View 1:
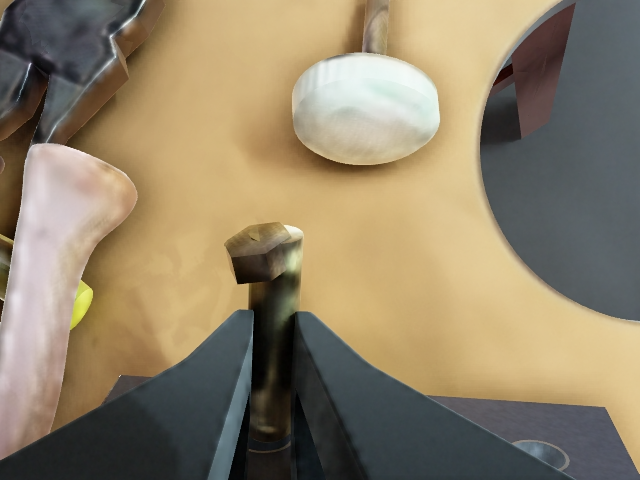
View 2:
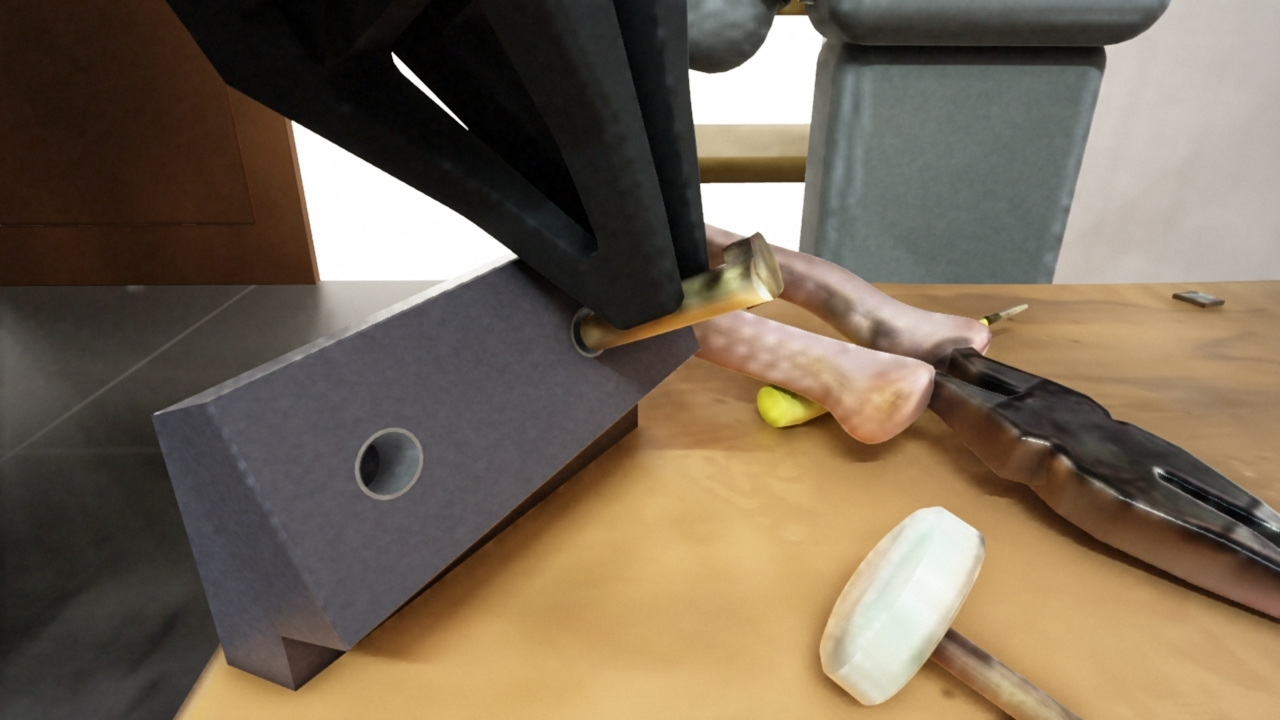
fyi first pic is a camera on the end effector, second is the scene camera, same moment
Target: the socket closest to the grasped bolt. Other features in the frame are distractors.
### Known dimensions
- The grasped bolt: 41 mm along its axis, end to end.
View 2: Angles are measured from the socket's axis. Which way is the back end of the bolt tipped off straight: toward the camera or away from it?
The back end is tipped toward the camera.

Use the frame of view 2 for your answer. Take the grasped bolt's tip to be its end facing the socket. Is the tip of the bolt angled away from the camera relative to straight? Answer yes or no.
yes

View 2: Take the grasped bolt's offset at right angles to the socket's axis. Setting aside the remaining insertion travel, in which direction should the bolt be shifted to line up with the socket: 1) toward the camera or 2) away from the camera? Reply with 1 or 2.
2

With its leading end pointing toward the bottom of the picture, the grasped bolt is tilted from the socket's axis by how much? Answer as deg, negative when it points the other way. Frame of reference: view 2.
+4

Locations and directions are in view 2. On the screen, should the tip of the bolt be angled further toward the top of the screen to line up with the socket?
Yes
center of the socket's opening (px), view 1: [263, 436]
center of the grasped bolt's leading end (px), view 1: [267, 432]
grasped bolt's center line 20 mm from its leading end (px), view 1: [269, 339]
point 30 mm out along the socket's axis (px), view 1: [265, 286]
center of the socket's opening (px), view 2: [590, 331]
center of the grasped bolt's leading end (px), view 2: [592, 332]
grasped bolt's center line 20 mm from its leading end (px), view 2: [670, 306]
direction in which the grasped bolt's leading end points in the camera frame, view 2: [-0.73, 0.20, 0.66]
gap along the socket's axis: 1 mm
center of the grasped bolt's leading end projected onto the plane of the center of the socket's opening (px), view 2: [588, 332]
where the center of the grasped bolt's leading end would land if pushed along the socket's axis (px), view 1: [267, 436]

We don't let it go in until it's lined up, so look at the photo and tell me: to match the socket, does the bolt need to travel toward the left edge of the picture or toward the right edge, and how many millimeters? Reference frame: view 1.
Toward the left edge, 1 mm

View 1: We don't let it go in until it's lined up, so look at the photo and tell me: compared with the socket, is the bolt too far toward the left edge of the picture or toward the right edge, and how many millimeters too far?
Toward the right edge, 1 mm
